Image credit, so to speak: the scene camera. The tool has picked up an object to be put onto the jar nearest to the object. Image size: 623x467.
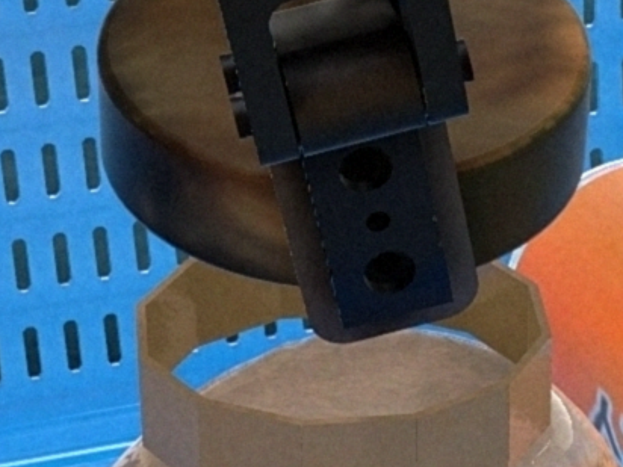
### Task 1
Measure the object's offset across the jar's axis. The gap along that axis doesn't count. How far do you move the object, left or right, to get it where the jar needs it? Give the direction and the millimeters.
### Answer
1 mm left
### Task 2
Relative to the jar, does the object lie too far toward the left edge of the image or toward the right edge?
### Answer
It lies too far toward the right edge.
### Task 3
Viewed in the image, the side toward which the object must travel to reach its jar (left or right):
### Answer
Left
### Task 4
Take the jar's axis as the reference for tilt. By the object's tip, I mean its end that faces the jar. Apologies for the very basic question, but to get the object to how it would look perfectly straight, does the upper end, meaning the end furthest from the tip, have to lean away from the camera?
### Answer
Yes
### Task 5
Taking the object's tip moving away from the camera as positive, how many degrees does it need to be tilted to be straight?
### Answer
-9.5°
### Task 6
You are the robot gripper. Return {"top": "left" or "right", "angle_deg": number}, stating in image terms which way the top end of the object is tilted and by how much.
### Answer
{"top": "right", "angle_deg": 1.6}
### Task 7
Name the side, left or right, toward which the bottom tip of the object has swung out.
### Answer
left
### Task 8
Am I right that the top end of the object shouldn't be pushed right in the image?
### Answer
Yes
